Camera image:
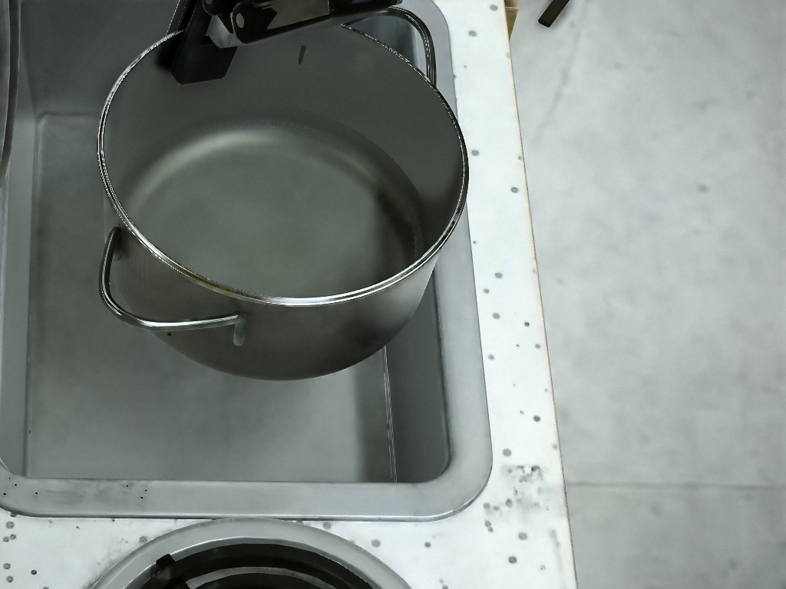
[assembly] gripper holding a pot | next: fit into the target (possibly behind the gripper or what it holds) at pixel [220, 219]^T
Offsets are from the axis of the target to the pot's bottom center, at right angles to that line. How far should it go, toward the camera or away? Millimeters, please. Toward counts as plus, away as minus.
-20.3 mm
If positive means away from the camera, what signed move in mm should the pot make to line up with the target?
+20.3 mm
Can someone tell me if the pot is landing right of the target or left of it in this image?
It's landing right of it.
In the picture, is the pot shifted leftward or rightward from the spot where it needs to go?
It's shifted rightward.
